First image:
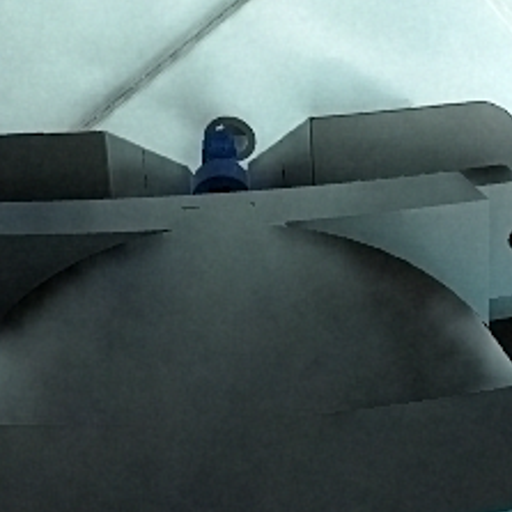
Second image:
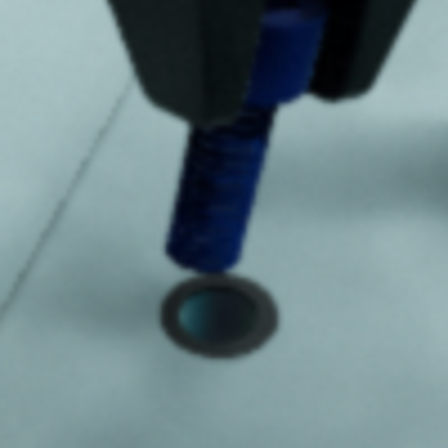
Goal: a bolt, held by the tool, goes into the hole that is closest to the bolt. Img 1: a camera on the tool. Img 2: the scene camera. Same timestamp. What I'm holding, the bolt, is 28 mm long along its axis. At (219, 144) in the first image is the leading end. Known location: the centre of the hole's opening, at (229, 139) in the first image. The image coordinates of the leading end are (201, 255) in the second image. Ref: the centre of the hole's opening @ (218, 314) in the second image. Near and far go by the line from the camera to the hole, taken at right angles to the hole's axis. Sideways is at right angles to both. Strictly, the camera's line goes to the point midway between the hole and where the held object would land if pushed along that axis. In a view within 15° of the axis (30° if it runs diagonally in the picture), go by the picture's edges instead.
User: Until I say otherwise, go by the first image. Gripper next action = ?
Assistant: Swing the bolt's back end 10° to the left and 9° away from the viewer, pivoting on its leading end. Move the bolt 1.8 mm to the right and 2.1 mm away from the viewer. Then push it straight in.
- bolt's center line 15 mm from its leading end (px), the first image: (220, 173)
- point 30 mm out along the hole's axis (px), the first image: (202, 206)
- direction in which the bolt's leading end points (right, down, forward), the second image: [-0.11, 0.72, 0.69]
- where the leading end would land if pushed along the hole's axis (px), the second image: (199, 302)
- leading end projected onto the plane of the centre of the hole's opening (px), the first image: (225, 130)
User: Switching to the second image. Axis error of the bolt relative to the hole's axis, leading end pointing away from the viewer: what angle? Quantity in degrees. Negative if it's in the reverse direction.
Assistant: -11
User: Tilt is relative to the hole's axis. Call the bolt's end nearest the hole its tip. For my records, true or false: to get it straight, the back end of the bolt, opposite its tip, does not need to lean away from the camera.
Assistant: True
